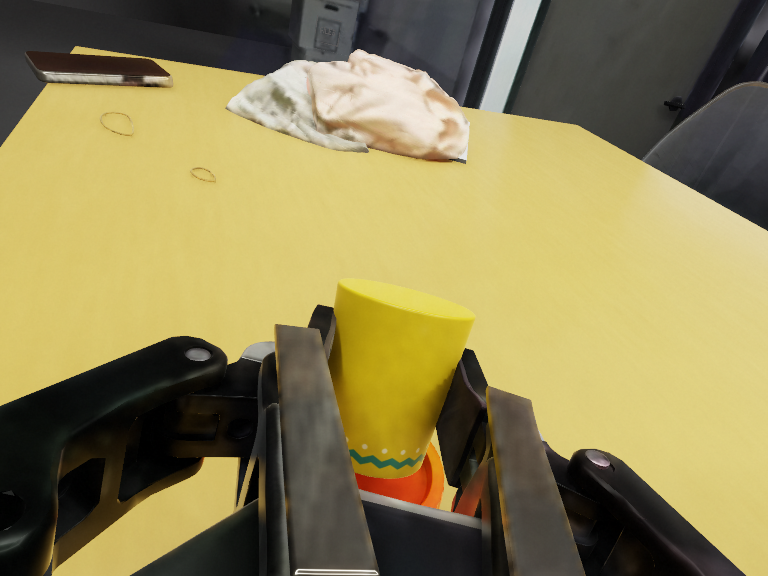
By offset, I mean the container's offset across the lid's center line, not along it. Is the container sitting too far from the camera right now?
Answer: No
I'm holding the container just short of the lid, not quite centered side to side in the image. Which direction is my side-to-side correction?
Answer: Rightward.
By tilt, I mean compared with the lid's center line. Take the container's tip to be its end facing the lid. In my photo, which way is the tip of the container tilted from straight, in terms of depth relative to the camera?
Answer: Toward the camera
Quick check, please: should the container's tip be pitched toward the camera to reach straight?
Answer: No
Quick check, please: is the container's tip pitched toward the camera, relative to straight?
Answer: Yes
